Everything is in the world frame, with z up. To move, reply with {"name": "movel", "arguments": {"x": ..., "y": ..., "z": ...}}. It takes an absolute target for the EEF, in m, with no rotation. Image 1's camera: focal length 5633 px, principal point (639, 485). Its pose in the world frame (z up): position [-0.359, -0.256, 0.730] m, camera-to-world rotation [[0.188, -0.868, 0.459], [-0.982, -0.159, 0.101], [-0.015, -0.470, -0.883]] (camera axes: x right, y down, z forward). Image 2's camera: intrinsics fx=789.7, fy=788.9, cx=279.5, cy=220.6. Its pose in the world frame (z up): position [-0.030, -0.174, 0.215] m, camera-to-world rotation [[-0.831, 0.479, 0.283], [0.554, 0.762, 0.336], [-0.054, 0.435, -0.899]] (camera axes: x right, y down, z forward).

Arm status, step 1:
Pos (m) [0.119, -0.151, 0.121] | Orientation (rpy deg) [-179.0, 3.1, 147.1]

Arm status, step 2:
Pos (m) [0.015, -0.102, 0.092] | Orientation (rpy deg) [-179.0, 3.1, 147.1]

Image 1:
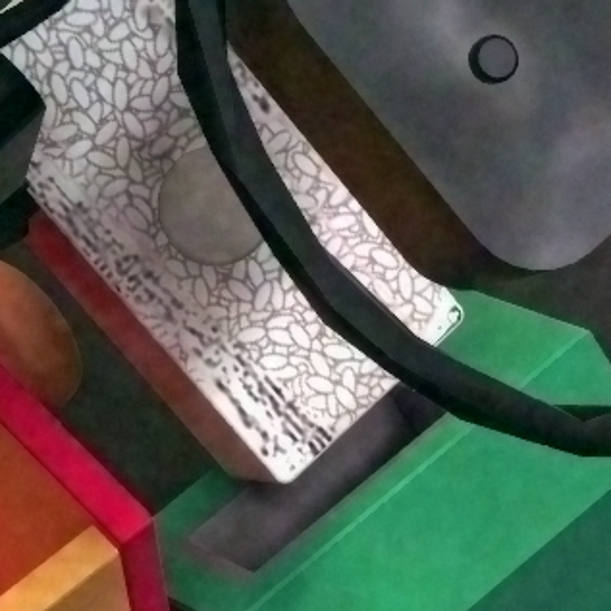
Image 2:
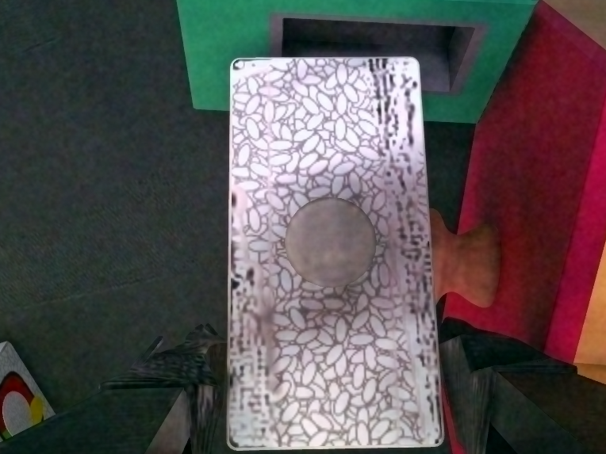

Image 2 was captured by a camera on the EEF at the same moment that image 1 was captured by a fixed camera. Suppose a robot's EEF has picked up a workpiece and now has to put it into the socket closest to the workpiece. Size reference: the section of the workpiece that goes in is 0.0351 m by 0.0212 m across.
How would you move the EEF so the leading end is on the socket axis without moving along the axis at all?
{"name": "movel", "arguments": {"x": 0.007, "y": -0.097, "z": 0.092}}
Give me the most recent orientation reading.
[-179.0, 3.1, 147.1]
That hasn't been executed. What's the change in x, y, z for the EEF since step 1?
[-0.104, 0.049, -0.029]
